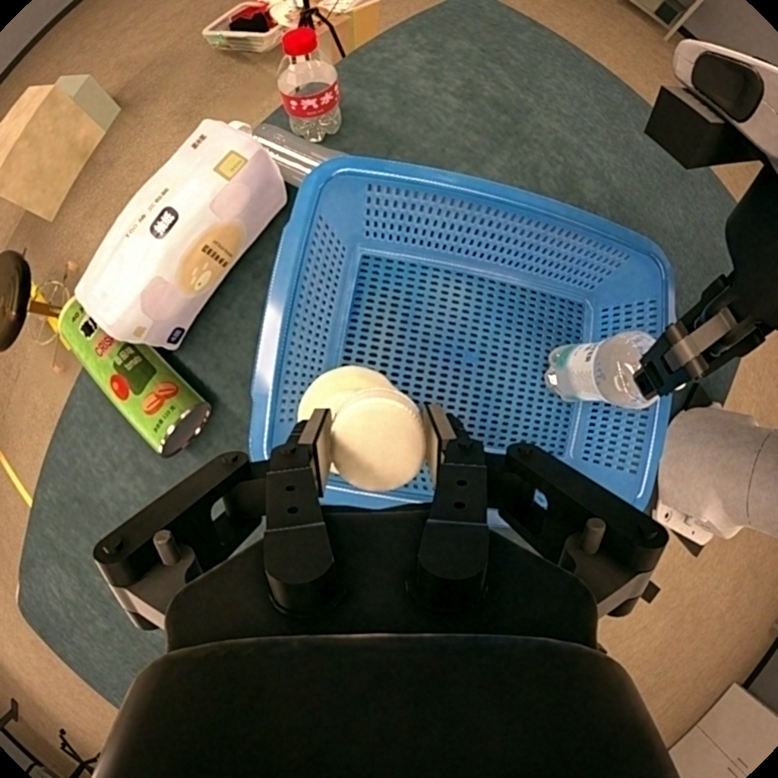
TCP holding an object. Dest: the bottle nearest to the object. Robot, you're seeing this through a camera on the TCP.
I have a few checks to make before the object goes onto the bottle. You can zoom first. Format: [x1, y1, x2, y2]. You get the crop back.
[270, 260, 510, 500]
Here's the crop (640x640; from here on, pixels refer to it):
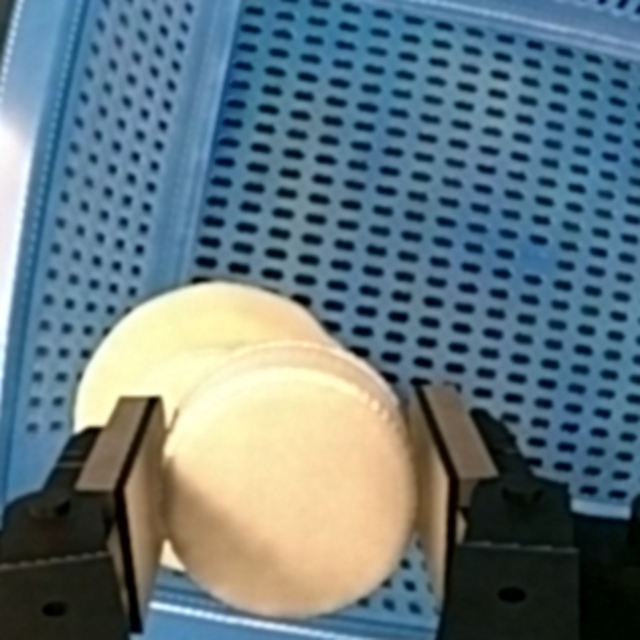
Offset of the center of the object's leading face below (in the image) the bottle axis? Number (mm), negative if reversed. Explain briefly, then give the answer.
Leading end at (288, 457), bottle at (210, 450)
Gap along the axis ≈ 20.5 mm
Pushed straight on, it lands at (287, 442)
Its miss has a component of 7.9 px up in the image
Scale that way ≈ 5.38 px/mm
Offset = 7.9 / 5.38 = 1.5 mm
Final answer: -1.5
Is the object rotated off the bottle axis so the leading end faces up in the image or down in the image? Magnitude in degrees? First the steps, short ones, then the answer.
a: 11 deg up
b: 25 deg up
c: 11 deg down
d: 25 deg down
Leading end at (288, 457)
20 mm back along its center line: (288, 501)
If it were straight, that would be at (290, 475)
The difference has a component of 26.0 px down in the image
At about 6.87 px/mm, that's 26.0 / 6.87 = 3.8 mm
Its rear end leans asin(3.8 / 20) = 11° that way, so its leading end points up in the image
Final answer: a
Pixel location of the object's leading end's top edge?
(288, 336)
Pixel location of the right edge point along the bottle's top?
(305, 450)
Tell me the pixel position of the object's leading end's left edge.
(166, 456)
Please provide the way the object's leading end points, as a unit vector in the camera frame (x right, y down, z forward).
[-0.03, -0.20, 0.98]
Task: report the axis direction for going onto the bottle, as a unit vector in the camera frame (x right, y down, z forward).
[-0.04, -0.02, 1.00]
